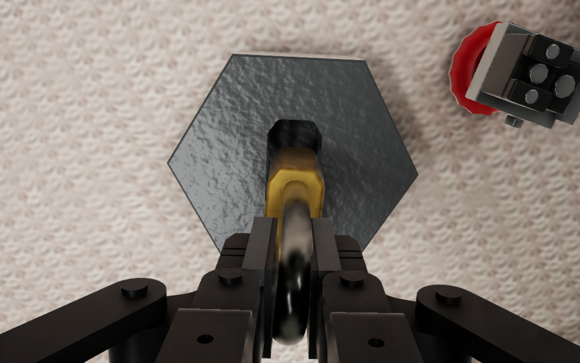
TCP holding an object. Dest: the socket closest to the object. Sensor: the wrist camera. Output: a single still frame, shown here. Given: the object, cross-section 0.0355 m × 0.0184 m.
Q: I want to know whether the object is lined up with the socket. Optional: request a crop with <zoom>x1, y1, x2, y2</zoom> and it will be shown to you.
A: <zoom>150, 3, 510, 363</zoom>
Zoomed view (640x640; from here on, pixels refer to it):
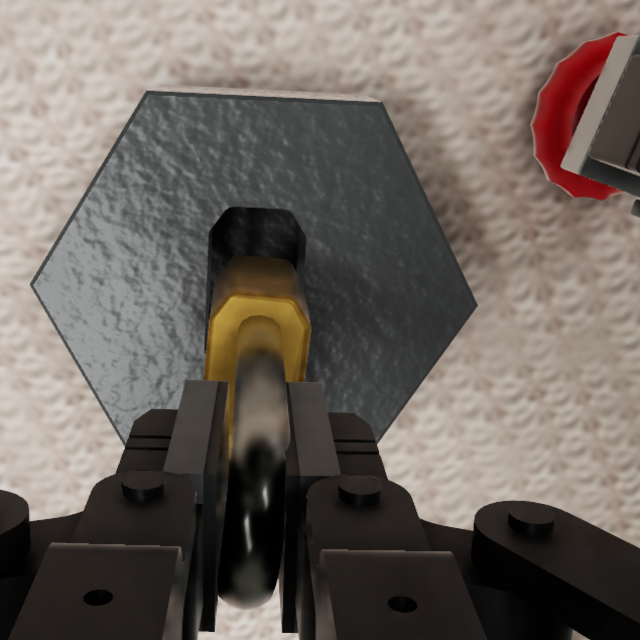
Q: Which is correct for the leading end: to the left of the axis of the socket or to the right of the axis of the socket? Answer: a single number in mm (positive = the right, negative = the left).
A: -0.3
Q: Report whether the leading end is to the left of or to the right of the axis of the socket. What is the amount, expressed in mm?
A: 0.3 mm left
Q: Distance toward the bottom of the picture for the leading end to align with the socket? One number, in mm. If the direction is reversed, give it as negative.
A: -8.4
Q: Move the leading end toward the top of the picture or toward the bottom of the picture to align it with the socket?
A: up
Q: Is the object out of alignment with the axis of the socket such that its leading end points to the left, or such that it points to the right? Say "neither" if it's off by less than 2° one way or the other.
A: neither
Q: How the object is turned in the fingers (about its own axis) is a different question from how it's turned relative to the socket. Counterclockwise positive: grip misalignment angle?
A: -5°
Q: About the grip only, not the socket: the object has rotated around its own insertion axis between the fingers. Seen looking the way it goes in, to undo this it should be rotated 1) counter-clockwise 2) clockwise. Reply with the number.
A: 1
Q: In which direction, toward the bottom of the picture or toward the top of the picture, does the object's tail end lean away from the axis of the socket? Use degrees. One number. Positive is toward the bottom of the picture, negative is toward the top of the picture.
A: 1
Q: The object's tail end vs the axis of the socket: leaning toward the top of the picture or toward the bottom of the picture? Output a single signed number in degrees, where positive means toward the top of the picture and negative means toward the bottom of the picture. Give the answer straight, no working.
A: -1
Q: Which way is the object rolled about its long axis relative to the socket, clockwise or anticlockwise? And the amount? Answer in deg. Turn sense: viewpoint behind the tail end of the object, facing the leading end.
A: 3° clockwise
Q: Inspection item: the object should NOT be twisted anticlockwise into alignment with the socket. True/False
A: False
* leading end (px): [253, 337]
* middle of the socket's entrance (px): [254, 295]
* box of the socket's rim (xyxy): [204, 206, 305, 380]
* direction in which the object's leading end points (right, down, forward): [0.00, -0.28, 0.96]
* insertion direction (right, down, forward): [0.00, -0.26, 0.97]
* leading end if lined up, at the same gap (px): [254, 298]
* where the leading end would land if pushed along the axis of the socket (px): [253, 334]
